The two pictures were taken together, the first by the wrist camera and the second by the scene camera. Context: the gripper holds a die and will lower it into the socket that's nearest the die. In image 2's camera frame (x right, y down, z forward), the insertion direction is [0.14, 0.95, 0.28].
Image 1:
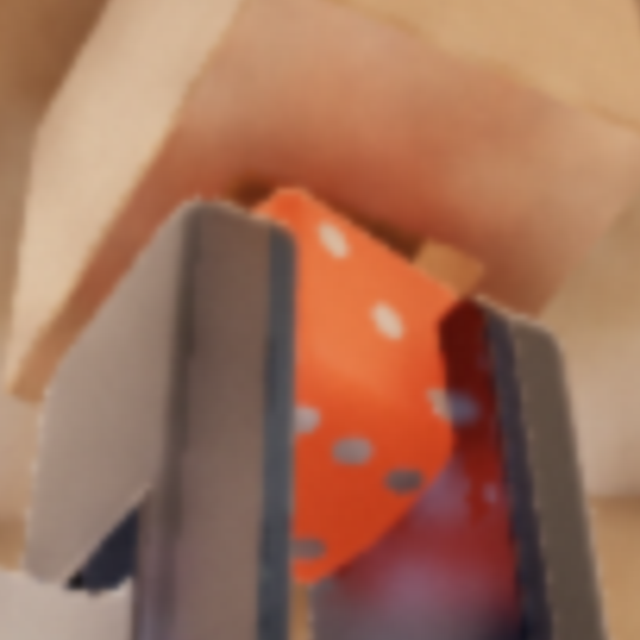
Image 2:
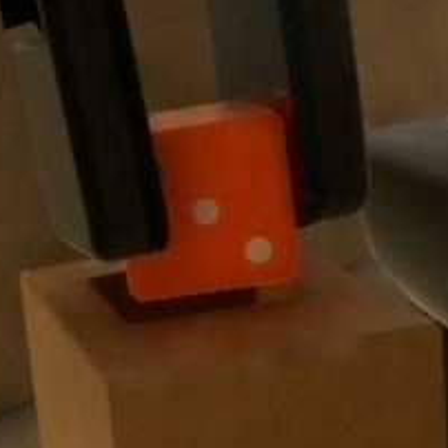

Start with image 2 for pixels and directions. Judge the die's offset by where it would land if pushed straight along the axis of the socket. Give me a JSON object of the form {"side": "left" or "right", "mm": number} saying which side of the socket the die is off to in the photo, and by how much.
{"side": "right", "mm": 1.7}
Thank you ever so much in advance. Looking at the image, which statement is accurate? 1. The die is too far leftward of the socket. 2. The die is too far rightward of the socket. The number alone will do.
2
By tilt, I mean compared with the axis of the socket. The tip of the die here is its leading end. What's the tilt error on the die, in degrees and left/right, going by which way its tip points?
3° right
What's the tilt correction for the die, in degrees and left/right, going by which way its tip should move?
3° left
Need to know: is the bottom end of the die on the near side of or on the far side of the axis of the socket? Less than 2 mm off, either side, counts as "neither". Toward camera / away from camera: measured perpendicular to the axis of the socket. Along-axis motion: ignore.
neither
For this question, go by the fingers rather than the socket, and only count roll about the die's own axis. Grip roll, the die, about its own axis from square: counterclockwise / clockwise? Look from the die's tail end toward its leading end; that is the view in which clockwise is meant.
clockwise
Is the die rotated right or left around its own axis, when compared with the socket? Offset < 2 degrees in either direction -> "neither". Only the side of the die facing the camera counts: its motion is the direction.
left
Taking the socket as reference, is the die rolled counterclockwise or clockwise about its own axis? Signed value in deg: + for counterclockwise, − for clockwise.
-14
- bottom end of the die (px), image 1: [295, 299]
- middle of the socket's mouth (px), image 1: [301, 310]
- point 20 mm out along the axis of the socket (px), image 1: [309, 544]
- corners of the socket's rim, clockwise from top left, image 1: [241, 163], [491, 263], [354, 440], [116, 354]
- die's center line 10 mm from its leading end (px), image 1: [300, 418]
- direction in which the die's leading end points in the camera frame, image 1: [0.01, -0.58, 0.82]
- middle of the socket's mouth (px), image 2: [193, 285]
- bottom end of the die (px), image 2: [210, 275]
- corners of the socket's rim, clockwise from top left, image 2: [83, 278], [249, 249], [318, 292], [128, 325]
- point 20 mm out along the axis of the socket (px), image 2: [175, 78]
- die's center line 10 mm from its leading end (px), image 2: [196, 172]
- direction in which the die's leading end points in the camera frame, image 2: [0.18, 0.96, 0.23]
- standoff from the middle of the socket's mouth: 1.2 mm
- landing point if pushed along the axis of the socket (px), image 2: [211, 287]
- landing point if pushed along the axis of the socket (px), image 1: [295, 287]
